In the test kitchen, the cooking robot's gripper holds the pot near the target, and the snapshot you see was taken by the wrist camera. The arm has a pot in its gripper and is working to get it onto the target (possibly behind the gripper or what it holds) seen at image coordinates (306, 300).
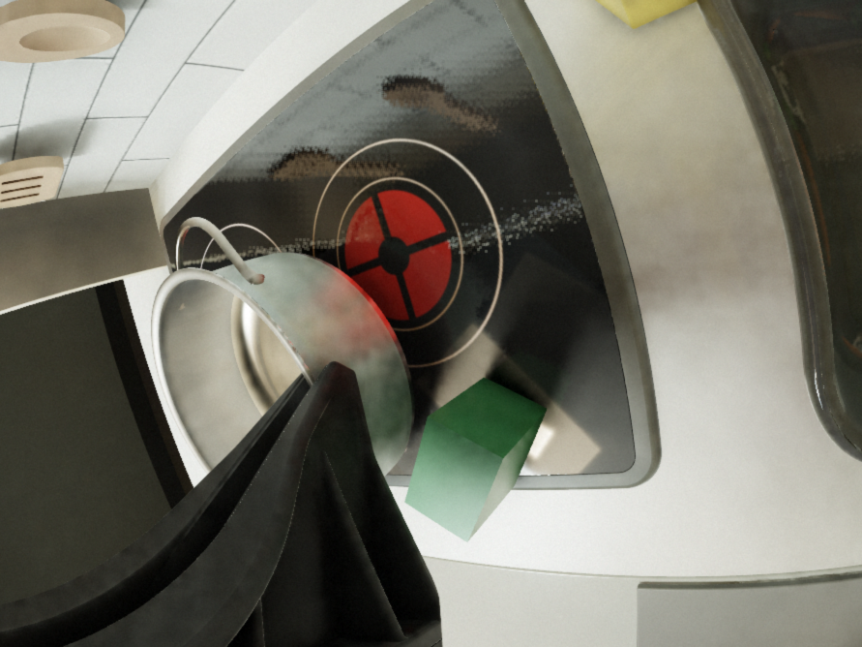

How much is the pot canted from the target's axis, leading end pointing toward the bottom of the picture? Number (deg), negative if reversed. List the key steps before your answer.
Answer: Leading end at (320, 367)
50 mm back along its center line: (234, 418)
If it were straight, that would be at (230, 404)
The difference has a component of 14.5 px toward the bottom of the picture
At about 2.55 px/mm, that's 14.5 / 2.55 = 5.7 mm
Its tail end leans asin(5.7 / 50) = 7° that way, so its leading end points toward the top of the picture
Final answer: -7

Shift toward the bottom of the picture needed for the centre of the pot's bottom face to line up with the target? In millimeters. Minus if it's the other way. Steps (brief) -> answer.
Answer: Leading end at (320, 367), target at (306, 300)
Gap along the axis ≈ 9.0 mm
Pushed straight on, it lands at (333, 361)
Its miss has a component of 66.9 px toward the bottom of the picture
Scale that way ≈ 2.11 px/mm
Offset = 66.9 / 2.11 = 31.7 mm
Final answer: -31.7

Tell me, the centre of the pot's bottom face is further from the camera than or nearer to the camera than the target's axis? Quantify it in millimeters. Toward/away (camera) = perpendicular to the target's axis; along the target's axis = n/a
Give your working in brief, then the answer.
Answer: Leading end at (320, 367), target at (306, 300)
Gap along the axis ≈ 9.0 mm
Pushed straight on, it lands at (333, 361)
Its miss has a component of 6.7 px nearer to the camera
Scale that way ≈ 1.4 px/mm
Offset = 6.7 / 1.4 = 4.8 mm
Final answer: nearer, 4.8 mm
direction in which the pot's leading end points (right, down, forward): [0.60, -0.40, 0.69]
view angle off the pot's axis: 52°
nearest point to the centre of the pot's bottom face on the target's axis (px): (292, 304)
